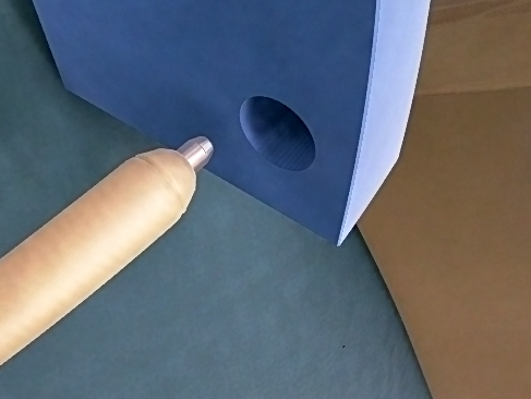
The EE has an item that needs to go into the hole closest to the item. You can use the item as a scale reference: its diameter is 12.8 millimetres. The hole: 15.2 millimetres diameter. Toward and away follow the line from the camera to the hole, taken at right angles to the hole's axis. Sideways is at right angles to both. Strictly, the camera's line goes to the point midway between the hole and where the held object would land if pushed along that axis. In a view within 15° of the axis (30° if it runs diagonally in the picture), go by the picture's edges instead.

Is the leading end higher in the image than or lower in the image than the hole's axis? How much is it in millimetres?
Higher, 7.2 mm
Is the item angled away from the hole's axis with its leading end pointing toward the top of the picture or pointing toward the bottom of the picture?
Down
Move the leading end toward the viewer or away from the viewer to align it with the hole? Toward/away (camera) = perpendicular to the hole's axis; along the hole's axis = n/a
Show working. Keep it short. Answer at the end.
Leading end at (207, 143), hole at (276, 135)
Gap along the axis ≈ 6.5 mm
Pushed straight in, it lands at (230, 120)
Its miss has a component of 22.4 px away from the viewer
Scale that way ≈ 3.29 px/mm
Offset = 22.4 / 3.29 = 6.8 mm
=> Toward
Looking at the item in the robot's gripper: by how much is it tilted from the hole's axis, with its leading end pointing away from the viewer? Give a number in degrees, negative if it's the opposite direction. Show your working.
Leading end at (207, 143)
30 mm back along its center line: (70, 257)
If it were straight, that would be at (76, 262)
The difference has a component of 1.8 px away from the viewer
At about 1.06 px/mm, that's 1.8 / 1.06 = 1.7 mm
Its rear end leans asin(1.7 / 30) = 3° that way, so its leading end points toward the viewer
=> -3
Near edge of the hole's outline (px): (297, 115)
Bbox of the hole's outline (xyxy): [239, 96, 315, 171]
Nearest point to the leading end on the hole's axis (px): (253, 159)
